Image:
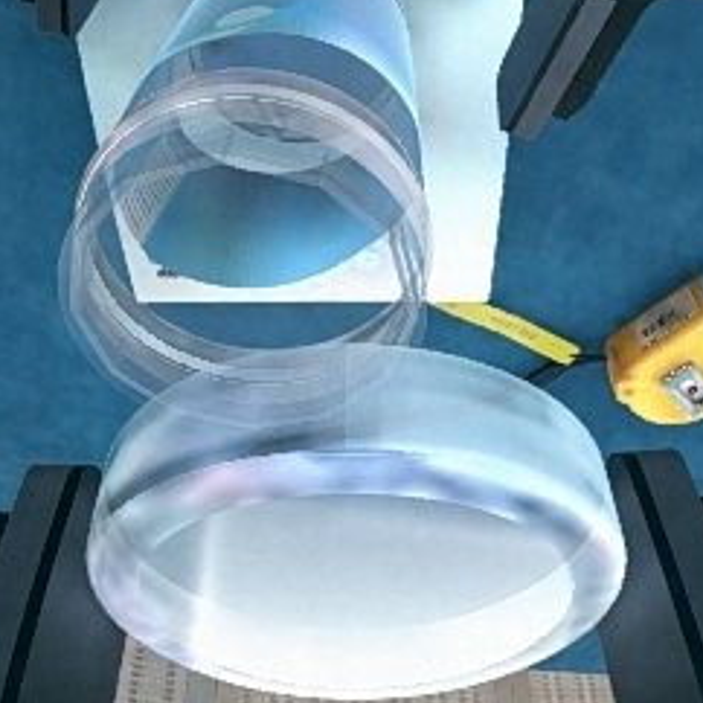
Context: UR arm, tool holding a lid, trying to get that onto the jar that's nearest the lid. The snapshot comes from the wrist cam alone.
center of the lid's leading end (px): [355, 526]
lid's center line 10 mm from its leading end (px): [355, 607]
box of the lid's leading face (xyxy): [105, 344, 604, 629]
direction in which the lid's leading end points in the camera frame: [-0.05, -0.68, 0.73]
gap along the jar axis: 31 mm
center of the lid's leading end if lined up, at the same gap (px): [205, 509]
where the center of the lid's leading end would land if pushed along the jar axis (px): [357, 332]
